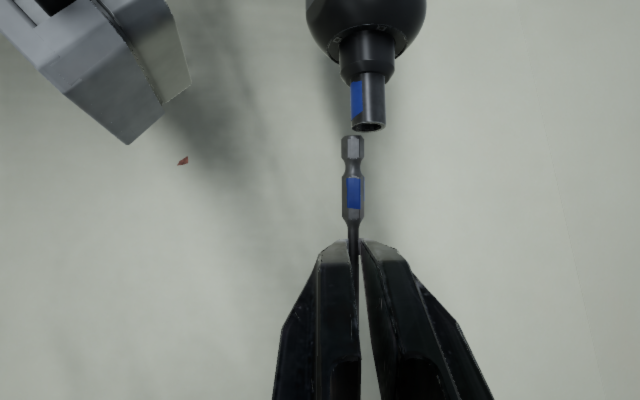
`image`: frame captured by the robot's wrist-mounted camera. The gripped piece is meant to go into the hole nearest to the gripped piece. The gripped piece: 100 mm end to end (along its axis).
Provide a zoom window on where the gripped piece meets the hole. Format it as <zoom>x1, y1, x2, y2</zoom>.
<zoom>290, 110, 400, 220</zoom>
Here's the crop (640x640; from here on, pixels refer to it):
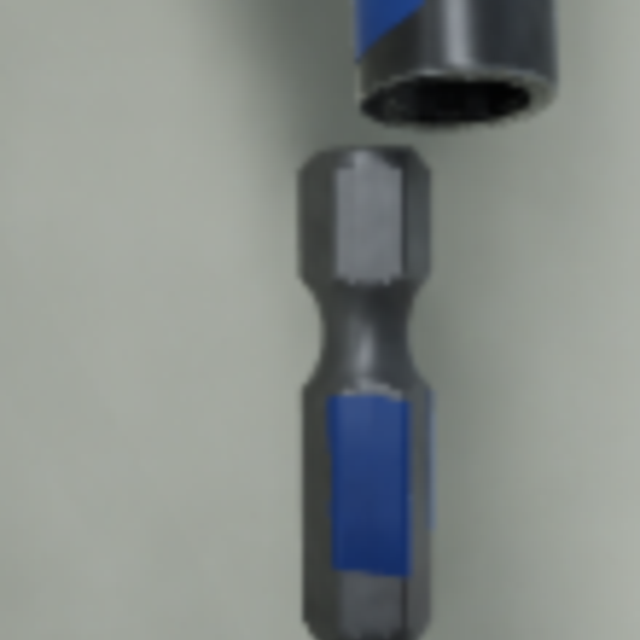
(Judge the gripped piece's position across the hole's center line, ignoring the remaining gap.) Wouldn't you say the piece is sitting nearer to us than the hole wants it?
No
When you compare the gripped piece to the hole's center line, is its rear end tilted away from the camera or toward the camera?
away
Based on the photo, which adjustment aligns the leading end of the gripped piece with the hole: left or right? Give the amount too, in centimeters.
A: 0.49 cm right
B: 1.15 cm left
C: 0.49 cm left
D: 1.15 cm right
A
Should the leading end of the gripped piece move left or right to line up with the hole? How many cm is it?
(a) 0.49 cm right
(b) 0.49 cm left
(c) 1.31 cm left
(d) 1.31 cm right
a
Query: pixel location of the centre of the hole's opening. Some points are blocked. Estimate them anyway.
[458, 103]
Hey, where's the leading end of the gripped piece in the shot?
[364, 149]
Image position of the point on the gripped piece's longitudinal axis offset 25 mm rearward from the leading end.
[367, 611]
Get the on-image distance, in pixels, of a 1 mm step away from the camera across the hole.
5.9
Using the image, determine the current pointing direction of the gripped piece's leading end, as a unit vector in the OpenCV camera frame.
[-0.02, -0.99, -0.14]
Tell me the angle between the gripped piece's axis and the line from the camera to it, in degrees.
87 deg
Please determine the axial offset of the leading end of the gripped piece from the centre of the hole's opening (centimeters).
0.12 cm
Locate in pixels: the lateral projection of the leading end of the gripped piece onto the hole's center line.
[459, 126]
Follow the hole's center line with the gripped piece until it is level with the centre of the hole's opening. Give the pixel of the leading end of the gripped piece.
[363, 126]
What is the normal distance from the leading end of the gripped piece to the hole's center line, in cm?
0.59 cm
